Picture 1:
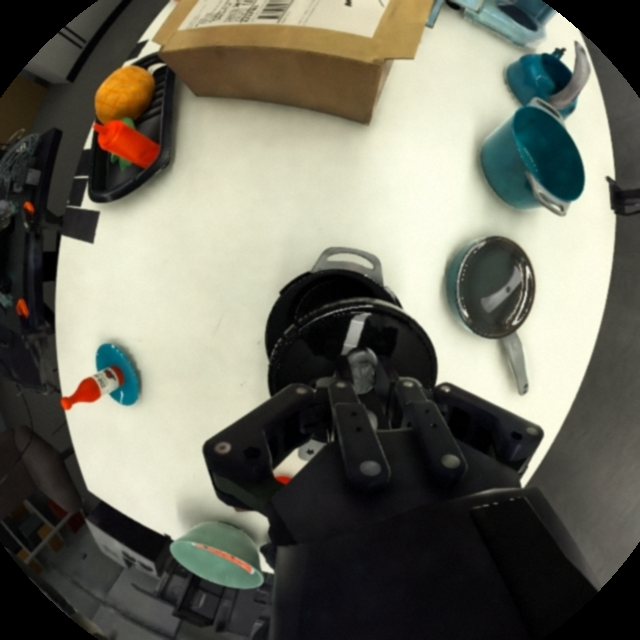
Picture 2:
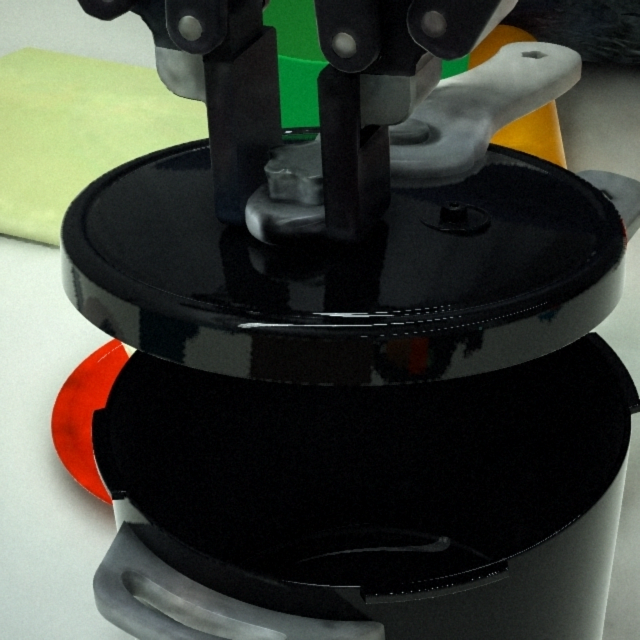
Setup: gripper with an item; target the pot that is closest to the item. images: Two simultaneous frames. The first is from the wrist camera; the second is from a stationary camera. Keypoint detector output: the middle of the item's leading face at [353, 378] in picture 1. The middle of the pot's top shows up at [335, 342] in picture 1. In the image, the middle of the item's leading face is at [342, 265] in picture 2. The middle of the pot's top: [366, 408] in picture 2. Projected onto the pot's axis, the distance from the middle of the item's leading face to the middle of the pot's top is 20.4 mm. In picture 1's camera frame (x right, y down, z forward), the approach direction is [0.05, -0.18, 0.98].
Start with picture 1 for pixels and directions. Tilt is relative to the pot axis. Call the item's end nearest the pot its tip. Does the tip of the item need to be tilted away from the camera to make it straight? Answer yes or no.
yes
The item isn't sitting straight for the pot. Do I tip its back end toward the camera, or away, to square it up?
Toward
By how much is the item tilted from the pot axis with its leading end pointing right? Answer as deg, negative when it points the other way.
0
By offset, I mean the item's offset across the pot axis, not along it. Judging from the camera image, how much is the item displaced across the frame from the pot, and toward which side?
10.2 mm toward the right
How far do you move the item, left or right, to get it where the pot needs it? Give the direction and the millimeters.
10.2 mm left
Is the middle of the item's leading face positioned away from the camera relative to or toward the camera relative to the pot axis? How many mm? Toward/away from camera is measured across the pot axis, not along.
23.6 mm away
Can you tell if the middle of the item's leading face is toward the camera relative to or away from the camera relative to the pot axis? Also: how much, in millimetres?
23.6 mm away
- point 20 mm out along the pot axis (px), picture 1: [335, 349]
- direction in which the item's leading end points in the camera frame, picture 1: [0.01, -0.35, 0.94]
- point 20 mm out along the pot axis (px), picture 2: [365, 331]
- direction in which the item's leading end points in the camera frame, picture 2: [-0.01, 0.91, 0.41]
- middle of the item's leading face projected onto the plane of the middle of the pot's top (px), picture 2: [344, 340]
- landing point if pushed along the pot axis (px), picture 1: [351, 368]
